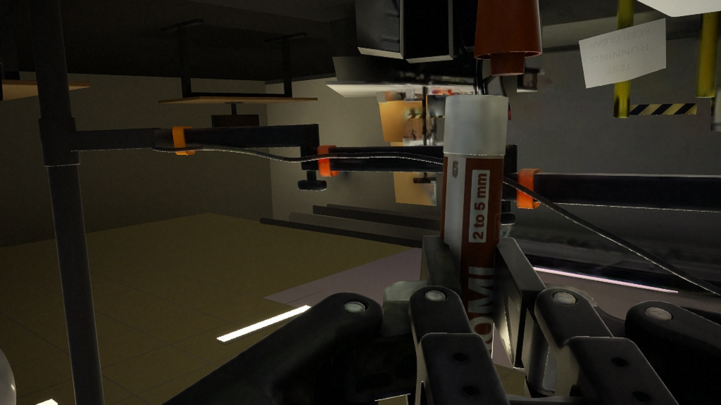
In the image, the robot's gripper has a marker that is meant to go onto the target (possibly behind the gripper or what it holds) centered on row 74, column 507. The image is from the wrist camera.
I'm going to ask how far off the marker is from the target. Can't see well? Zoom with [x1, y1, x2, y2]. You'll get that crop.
[370, 60, 550, 240]
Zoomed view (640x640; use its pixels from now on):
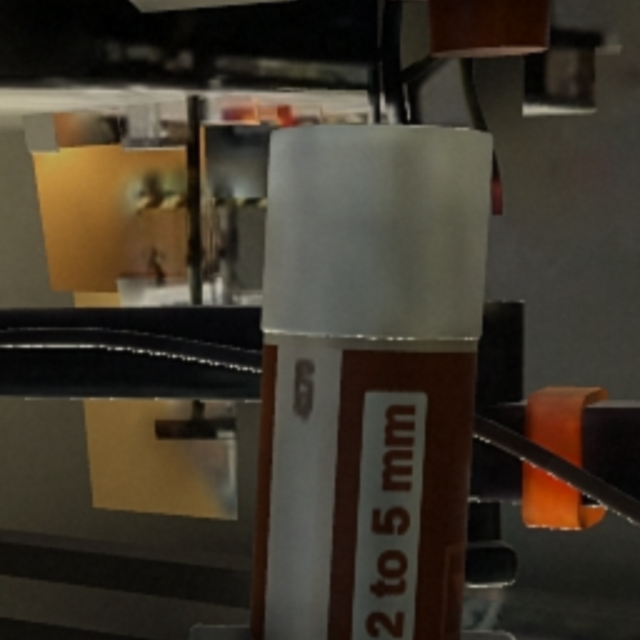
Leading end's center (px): (380, 132)
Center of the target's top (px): (488, 52)
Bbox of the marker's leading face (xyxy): [270, 123, 492, 140]
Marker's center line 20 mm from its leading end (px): (367, 377)
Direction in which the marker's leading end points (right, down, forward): [0.03, -0.99, -0.12]
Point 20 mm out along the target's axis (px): (488, 303)
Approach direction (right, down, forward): [-0.04, -0.99, -0.14]
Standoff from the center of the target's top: 5.9 mm
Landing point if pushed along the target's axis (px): (380, 58)
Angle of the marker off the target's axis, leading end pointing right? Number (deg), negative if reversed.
3
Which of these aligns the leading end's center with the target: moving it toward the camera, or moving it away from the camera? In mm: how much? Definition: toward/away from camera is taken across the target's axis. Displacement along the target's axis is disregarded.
Hard to tell from this view: probably between 2.0 mm toward and 9.0 mm away. A closer look or another angle would help.
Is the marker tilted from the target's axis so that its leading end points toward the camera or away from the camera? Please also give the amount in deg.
2 degrees away
